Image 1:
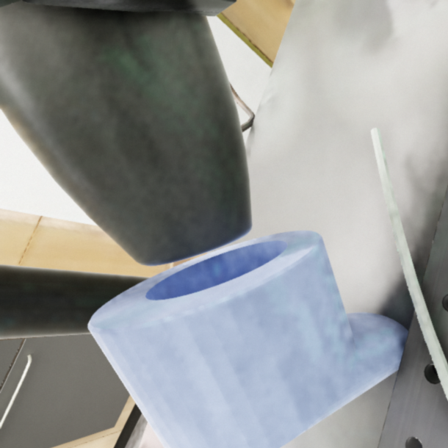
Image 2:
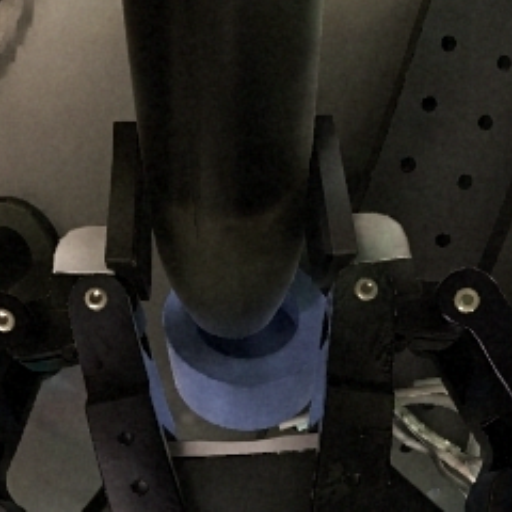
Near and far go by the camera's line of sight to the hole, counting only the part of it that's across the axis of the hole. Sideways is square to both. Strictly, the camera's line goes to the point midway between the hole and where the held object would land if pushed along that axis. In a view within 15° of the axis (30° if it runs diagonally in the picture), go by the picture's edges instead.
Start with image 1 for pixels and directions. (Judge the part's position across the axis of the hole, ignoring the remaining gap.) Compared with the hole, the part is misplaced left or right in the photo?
Left
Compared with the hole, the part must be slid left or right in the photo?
Right
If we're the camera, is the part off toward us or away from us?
away from us
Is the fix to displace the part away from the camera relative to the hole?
No
